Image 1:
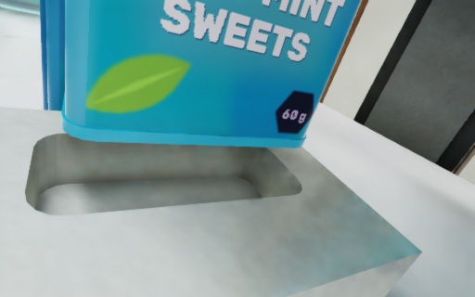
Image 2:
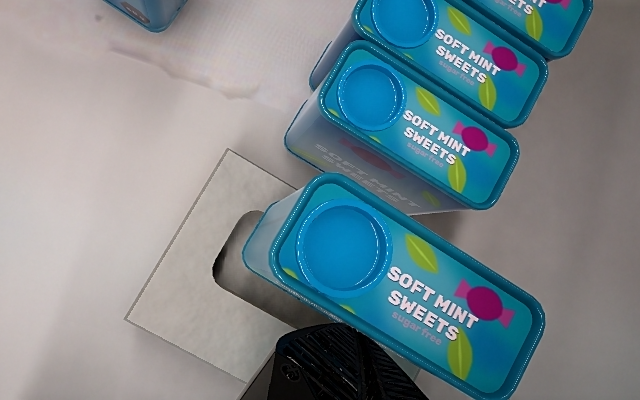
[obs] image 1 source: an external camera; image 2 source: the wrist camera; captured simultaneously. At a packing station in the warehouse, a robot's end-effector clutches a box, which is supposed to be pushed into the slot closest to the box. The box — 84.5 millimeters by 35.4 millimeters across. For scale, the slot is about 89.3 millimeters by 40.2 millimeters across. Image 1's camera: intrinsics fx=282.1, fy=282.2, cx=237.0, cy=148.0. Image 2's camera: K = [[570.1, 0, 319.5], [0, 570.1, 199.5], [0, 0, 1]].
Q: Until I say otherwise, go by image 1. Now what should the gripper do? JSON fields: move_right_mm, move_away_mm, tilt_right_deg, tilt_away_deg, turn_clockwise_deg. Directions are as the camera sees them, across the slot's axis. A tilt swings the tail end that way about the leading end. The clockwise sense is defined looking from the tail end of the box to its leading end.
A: {"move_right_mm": -0.5, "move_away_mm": -11.2, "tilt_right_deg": 1, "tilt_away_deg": -1, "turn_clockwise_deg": -2}
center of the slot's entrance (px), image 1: [185, 165]
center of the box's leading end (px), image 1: [197, 121]
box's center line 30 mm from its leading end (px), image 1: [216, 37]
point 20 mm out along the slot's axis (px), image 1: [197, 114]
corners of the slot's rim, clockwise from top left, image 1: [36, 131], [260, 140], [311, 193], [19, 219]
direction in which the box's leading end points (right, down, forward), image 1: [-0.27, 0.86, 0.43]
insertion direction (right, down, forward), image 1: [-0.28, 0.85, 0.45]
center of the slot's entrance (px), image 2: [308, 286]
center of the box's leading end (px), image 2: [334, 275]
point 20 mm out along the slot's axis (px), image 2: [317, 290]
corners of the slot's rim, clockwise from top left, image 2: [248, 202], [406, 294], [367, 368], [204, 278]
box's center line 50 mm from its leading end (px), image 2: [365, 281]
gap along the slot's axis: 12.5 mm
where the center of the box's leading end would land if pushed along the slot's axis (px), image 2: [328, 273]
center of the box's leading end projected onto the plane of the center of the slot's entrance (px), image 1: [190, 150]

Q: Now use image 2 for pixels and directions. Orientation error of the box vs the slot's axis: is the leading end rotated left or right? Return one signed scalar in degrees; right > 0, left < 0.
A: 0
